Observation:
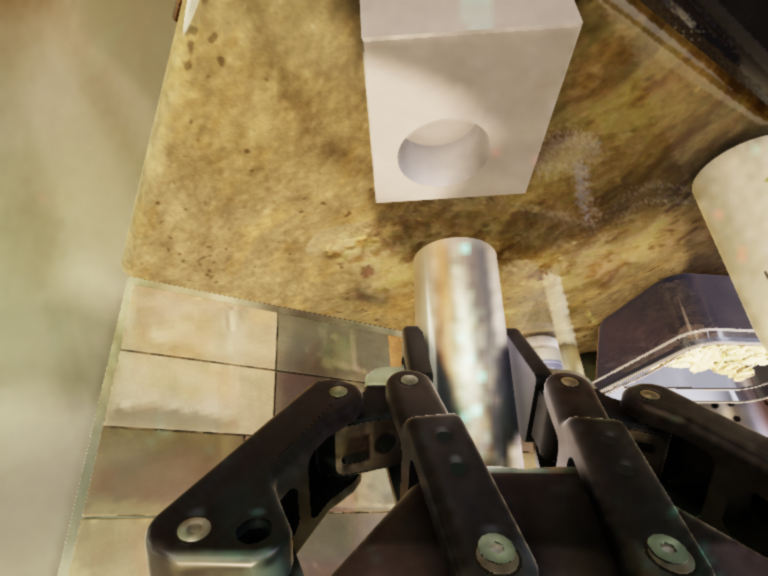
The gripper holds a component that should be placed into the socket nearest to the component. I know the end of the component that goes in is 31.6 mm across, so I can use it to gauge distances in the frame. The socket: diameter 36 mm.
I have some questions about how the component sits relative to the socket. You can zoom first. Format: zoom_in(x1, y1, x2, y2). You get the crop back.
zoom_in(250, 50, 720, 520)
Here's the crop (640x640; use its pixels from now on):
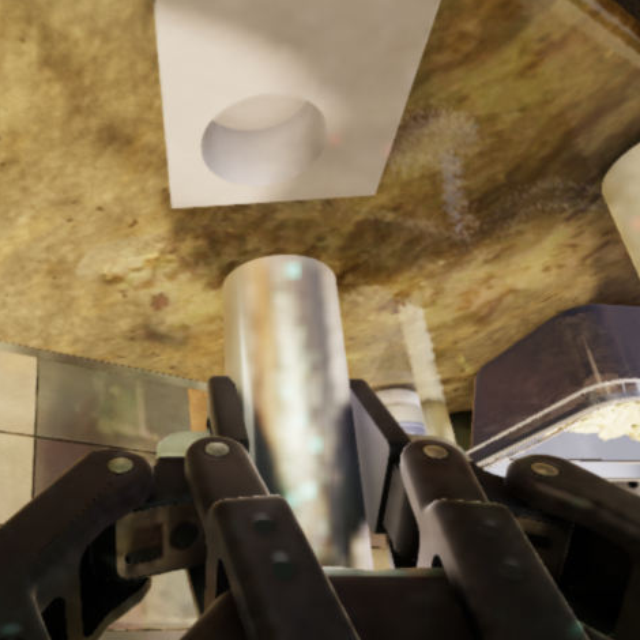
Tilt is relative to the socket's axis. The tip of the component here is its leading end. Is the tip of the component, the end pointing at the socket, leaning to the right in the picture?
Yes
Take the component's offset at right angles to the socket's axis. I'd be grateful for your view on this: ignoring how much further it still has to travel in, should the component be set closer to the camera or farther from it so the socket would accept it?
closer
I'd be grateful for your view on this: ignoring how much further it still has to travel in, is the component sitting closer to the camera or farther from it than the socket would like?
farther
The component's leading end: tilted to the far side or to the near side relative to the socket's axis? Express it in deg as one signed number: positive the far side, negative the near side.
0
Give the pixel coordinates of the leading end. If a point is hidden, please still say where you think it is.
[278, 284]
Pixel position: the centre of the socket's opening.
[263, 143]
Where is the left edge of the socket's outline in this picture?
[201, 155]
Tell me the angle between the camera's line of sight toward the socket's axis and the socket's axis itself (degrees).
47°
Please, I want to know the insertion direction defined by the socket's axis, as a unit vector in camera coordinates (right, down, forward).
[-0.05, -0.88, 0.48]
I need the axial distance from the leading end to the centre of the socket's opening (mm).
36.0 mm
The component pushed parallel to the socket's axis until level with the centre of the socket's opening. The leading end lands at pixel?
[264, 184]
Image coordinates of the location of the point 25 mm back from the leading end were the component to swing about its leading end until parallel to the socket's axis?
[290, 366]
